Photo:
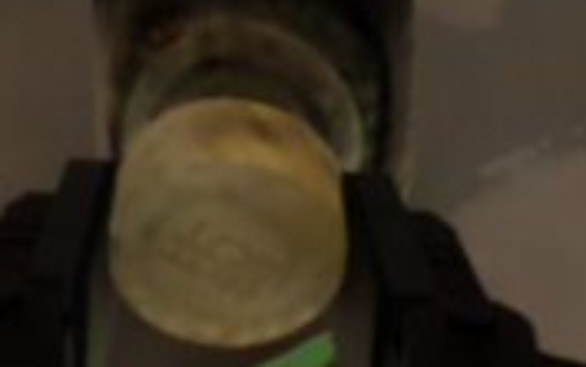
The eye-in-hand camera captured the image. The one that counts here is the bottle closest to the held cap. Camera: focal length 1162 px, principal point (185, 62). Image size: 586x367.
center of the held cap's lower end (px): (228, 191)
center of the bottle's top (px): (230, 172)
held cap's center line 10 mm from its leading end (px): (230, 236)
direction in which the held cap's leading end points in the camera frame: [0.01, -0.47, 0.88]
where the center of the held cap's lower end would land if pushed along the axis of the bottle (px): (232, 175)
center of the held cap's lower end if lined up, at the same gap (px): (226, 188)
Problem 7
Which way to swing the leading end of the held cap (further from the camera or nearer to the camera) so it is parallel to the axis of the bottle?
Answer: further
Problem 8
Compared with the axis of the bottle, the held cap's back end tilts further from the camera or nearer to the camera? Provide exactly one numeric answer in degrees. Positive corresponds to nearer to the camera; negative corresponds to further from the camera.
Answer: -14
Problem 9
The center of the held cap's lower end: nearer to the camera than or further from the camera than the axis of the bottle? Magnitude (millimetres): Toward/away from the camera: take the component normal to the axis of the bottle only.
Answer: further, 0.3 mm
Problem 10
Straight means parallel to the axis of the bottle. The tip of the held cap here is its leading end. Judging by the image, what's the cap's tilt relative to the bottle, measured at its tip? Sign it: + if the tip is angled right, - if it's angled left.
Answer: -9°
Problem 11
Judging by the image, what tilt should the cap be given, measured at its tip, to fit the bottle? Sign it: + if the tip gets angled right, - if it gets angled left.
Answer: 9°
